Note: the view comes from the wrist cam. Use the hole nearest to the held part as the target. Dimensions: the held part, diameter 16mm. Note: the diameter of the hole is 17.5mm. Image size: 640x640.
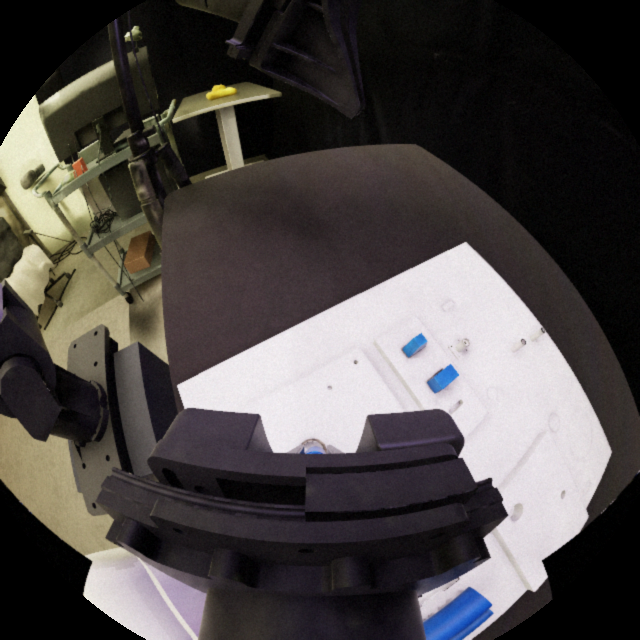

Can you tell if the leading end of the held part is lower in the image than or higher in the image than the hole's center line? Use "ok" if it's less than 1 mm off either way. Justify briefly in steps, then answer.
Leading end at x=315, y=456, hole at x=312, y=452
Gap along the axis ≈ 1.0 mm
Pushed straight in, it lands at x=315, y=456
Its miss has a component of 4.1 px down in the image
Scale that way ≈ 1.31 px/mm
Offset = 4.1 / 1.31 = 3.1 mm
Answer: Lower
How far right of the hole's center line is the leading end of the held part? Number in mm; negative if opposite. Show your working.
Leading end at x=315, y=456, hole at x=312, y=452
Gap along the axis ≈ 1.0 mm
Pushed straight in, it lands at x=315, y=456
Its miss has a component of 3.0 px right
Scale that way ≈ 1.38 px/mm
Offset = 3.0 / 1.38 = 2.2 mm
Answer: 2.2
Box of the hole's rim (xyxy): [300, 441, 324, 464]
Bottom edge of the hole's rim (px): x=312, y=464
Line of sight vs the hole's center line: 1 deg
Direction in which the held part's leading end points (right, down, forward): [-0.01, 0.43, 0.90]
